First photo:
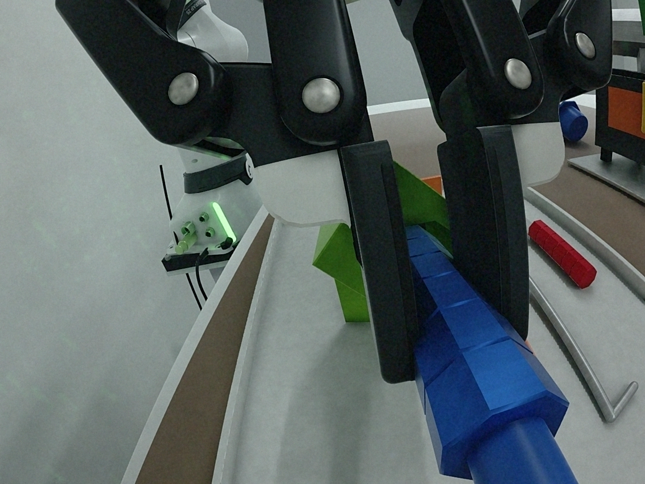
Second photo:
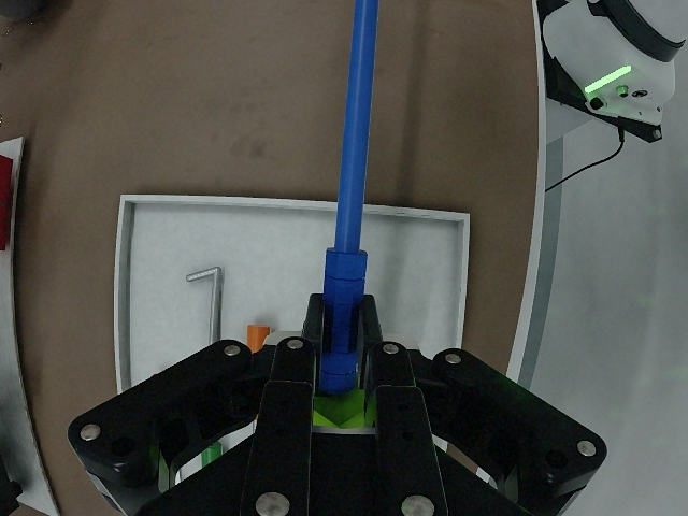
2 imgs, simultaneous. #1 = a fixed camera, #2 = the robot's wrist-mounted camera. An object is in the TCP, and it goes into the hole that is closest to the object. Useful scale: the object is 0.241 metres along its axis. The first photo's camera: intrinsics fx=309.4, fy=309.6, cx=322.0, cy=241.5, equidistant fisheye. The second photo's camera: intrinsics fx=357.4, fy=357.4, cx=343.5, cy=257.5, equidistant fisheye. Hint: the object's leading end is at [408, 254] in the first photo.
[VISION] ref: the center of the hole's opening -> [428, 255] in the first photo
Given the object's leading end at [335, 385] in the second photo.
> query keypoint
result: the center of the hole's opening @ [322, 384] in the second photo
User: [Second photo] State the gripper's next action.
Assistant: Swing the object's tail end 4° to the near side, pivoting on its leading end. Move the object 5.9 mm left and 1.8 mm to the far side. Then push it straight in.

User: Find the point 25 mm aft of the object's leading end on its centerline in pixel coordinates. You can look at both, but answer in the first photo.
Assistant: [434, 299]

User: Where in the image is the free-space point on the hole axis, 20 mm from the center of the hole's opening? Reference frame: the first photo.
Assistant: [453, 281]

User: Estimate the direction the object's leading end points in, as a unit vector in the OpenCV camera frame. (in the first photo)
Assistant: [0.04, -0.33, 0.94]

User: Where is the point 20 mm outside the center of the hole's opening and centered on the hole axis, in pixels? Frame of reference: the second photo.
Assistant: [323, 345]

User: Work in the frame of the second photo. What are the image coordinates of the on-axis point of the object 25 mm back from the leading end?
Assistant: [339, 333]

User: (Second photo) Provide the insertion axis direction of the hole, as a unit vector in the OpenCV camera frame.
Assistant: [-0.06, 0.97, 0.24]

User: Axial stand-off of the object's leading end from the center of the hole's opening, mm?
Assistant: 1.3 mm

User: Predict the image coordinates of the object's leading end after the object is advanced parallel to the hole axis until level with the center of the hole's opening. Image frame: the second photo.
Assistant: [335, 387]

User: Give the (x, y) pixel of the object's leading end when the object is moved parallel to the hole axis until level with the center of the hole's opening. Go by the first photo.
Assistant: [407, 252]

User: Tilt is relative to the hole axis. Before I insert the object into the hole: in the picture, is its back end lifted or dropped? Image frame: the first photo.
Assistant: Dropped

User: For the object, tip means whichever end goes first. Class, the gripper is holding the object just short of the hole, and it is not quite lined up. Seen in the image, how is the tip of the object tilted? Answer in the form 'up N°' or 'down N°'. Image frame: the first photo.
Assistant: up 4°
